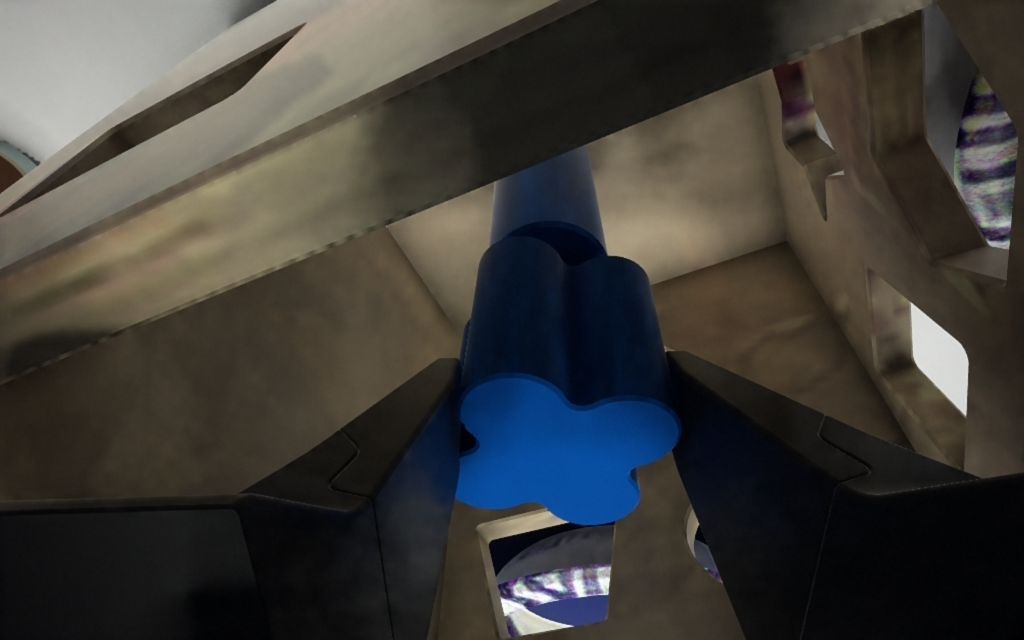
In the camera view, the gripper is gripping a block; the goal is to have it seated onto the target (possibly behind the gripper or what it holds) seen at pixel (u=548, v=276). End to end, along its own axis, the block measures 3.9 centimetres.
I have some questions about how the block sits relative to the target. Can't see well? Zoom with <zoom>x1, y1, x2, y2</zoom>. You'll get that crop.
<zoom>370, 190, 780, 600</zoom>
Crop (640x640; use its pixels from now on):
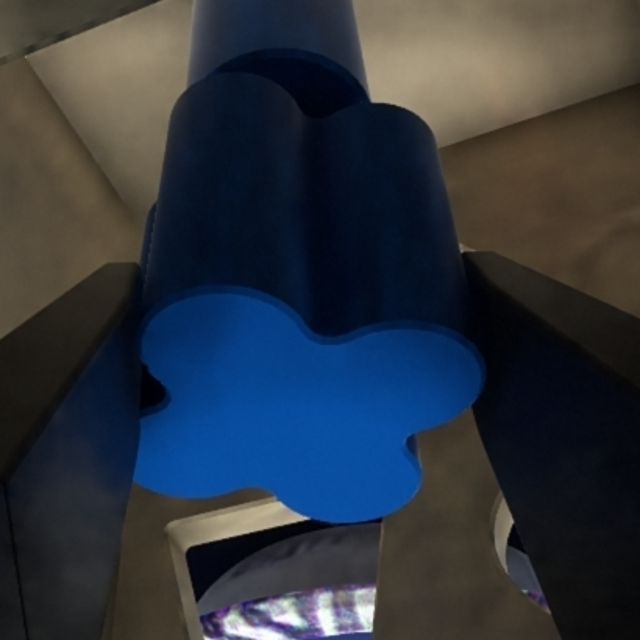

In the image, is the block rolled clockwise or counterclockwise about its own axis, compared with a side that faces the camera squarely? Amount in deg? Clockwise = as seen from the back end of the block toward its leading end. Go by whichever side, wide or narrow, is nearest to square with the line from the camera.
16 degrees clockwise

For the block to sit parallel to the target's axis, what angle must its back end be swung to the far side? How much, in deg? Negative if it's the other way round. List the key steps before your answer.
If it were straight, the block would be seen about 40° from end-on
It's seen about 39° from end-on
Its back end leans 40 - 39 = 1° to the near side, so its leading end points to the far side
Answer: 1

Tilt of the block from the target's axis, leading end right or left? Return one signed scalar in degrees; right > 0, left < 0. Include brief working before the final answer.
Leading end at (285, 192)
30 mm back along its center line: (287, 355)
If it were straight, that would be at (295, 357)
The difference has a component of 7.5 px left
At about 8.6 px/mm, that's 7.5 / 8.6 = 0.9 mm
Its back end leans asin(0.9 / 30) = 2° that way, so its leading end points right
Answer: 2

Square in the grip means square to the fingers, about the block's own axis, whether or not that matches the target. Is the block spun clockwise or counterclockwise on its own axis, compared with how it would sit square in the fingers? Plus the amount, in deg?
14 degrees clockwise

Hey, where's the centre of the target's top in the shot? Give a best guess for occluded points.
(278, 134)

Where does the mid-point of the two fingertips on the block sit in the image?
(281, 299)

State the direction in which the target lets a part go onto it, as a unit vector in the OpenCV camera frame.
[0.02, -0.65, 0.76]

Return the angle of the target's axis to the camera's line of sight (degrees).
36

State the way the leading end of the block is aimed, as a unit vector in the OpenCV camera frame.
[0.04, -0.64, 0.77]

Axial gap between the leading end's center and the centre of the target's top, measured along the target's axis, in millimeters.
13.2 mm

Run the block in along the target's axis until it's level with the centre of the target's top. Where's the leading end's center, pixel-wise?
(282, 137)

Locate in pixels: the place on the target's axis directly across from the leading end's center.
(281, 190)
